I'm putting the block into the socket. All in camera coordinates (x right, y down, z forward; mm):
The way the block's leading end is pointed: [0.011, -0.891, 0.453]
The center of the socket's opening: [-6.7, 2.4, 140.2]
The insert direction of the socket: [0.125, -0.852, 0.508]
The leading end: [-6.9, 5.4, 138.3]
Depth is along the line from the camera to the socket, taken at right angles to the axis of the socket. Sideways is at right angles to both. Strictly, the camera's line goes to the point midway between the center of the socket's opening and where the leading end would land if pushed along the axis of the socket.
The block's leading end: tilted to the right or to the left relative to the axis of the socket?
Left
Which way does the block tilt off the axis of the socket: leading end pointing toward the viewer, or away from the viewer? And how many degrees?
Toward, 3.0°
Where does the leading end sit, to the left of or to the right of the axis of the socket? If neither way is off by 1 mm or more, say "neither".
neither
